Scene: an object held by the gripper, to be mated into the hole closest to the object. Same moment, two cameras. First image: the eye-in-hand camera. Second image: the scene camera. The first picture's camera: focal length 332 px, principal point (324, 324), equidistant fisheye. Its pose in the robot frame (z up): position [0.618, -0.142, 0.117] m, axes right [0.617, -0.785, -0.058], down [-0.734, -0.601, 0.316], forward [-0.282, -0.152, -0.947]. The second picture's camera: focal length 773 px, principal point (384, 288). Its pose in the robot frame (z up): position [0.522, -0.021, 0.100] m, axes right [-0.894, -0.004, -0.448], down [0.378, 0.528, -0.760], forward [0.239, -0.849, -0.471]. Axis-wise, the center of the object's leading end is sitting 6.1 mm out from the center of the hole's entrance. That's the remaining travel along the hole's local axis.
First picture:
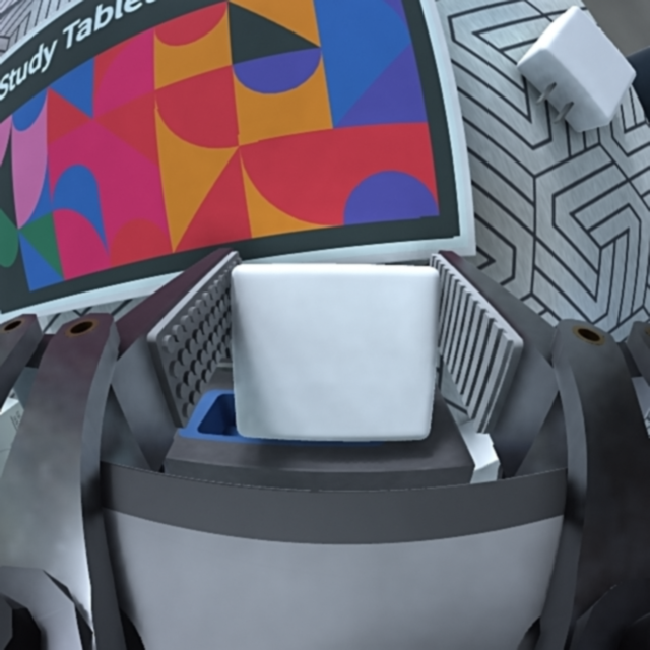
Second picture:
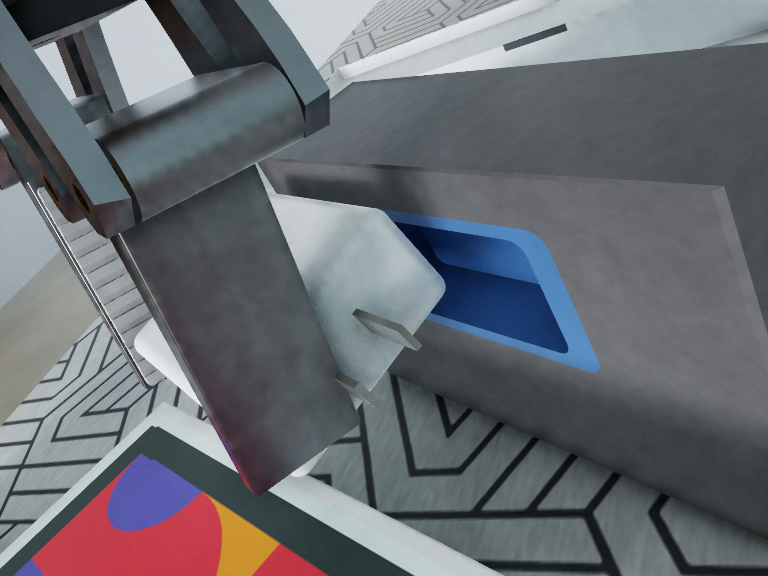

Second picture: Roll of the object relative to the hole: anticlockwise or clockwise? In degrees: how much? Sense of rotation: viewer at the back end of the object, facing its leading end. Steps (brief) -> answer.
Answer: Across its leading end, its midline runs from (314, 194) to (381, 266)
Matched to the hole, that would run from (315, 195) to (380, 266)
So it's rolled about 2° anticlockwise
Answer: 2° anticlockwise

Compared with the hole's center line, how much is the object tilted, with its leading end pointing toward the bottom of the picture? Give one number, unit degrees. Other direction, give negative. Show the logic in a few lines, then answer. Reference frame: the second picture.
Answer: Leading end at (349, 231)
10 mm back along its center line: (322, 264)
If it were straight, that would be at (317, 258)
The difference has a component of 7.3 px toward the bottom of the picture
At about 4.41 px/mm, that's 7.3 / 4.41 = 1.7 mm
Its back end leans asin(1.7 / 10) = 10° that way, so its leading end points toward the top of the picture
Answer: -10

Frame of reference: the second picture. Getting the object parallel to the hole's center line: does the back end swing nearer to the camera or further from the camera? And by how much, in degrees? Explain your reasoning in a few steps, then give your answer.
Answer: Leading end at (349, 231)
10 mm back along its center line: (322, 264)
If it were straight, that would be at (317, 258)
The difference has a component of 1.7 px further from the camera
At about 1.44 px/mm, that's 1.7 / 1.44 = 1.2 mm
Its back end leans asin(1.2 / 10) = 7° that way, so its leading end points nearer to the camera
Answer: 7° nearer

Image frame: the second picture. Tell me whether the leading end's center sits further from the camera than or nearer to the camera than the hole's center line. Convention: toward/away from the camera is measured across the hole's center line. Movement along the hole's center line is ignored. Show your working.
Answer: The second picture: leading end at (349, 231), hole at (446, 277)
The first picture: leading end at (333, 426), hole at (282, 415)
Let g be the gap along the axis, d the offset away from the second picture's camera, and s the offset downward in the second picture
s ≈ -22.5 mm
In the second picture it looks 9.0 mm out along the axis: 0.91 g + 0.42 d + 0.03 s = 9.0
In the first picture it looks 15.7 mm across the axis (right is positive): 0.96 d - 0.28 s = 15.7
Solving: g = 6.1 mm, d = 9.8 mm
Answer: further
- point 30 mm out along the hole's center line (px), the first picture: (275, 341)
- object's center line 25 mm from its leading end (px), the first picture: (334, 350)
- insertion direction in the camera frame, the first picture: [0.03, 0.95, 0.31]
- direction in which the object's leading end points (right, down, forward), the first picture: [-0.01, 0.99, 0.12]
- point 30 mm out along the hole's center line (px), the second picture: (351, 367)
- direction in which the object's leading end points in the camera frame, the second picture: [0.60, -0.77, 0.24]
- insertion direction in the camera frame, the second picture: [0.69, -0.63, 0.36]
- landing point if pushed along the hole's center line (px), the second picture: (367, 216)
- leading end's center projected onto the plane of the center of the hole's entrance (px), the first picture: (333, 440)

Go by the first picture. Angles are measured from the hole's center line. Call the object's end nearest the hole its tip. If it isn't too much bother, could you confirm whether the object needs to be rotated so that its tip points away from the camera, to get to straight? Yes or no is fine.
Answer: Yes

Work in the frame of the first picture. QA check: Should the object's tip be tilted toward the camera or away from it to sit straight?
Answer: The tip should be tilted 11° away from the camera.
